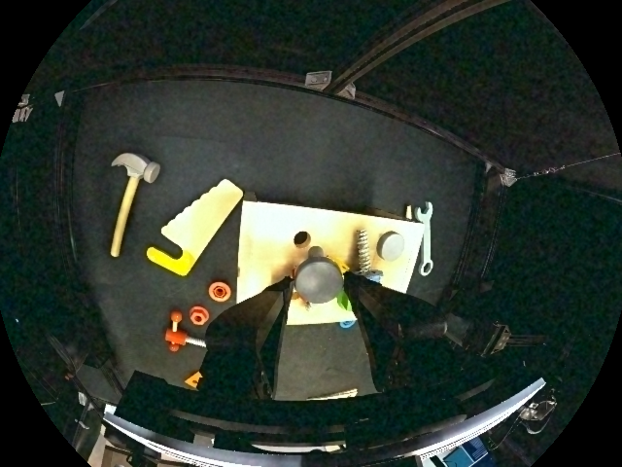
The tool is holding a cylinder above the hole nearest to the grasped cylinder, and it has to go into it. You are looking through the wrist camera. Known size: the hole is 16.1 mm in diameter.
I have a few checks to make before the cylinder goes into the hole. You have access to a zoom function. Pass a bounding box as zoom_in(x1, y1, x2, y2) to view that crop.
zoom_in(280, 200, 380, 300)
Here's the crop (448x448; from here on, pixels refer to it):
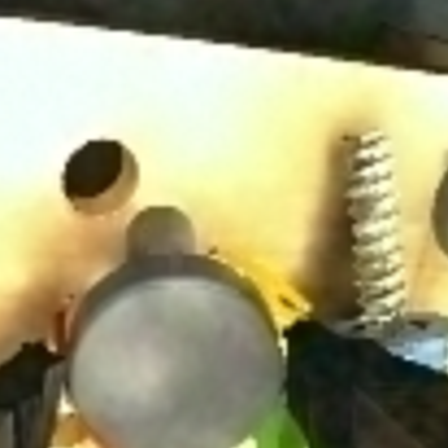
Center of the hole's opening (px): (101, 177)
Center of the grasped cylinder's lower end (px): (160, 237)
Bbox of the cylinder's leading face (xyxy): [125, 204, 196, 270]
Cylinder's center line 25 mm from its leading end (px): (166, 292)
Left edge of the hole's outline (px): (62, 181)
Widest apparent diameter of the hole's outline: 80 px
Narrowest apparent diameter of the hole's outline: 73 px
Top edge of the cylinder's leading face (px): (161, 204)
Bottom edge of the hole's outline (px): (101, 215)
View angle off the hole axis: 23°
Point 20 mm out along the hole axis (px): (129, 209)
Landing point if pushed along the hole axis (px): (143, 219)
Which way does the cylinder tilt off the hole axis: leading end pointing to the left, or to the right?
Right
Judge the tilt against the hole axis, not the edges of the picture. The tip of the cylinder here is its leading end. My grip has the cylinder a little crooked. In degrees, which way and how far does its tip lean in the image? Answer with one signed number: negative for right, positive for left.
-16°
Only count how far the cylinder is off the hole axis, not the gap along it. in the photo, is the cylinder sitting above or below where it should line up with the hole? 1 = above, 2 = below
2
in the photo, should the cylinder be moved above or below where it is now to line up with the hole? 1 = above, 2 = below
1
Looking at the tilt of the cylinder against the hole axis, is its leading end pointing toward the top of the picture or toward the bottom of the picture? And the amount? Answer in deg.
1° up
